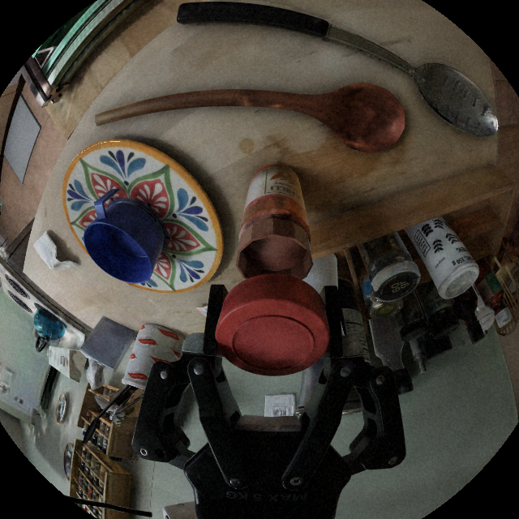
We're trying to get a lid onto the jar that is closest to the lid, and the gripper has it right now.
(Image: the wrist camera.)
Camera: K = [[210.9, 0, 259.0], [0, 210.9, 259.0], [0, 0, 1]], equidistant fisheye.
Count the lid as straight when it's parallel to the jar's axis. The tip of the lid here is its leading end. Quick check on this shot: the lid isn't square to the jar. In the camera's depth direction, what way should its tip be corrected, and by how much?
Toward the camera, 20°
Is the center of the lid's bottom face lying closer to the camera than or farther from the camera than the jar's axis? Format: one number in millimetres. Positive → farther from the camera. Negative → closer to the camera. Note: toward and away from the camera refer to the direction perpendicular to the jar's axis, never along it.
2.5
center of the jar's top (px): (274, 265)
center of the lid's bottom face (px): (273, 318)
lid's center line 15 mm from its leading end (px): (272, 339)
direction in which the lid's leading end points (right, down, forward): [0.08, -0.43, 0.90]
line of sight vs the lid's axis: 42°
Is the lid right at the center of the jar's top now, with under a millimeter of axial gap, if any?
no
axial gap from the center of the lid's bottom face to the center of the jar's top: 37.2 mm
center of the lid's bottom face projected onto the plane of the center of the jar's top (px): (274, 267)
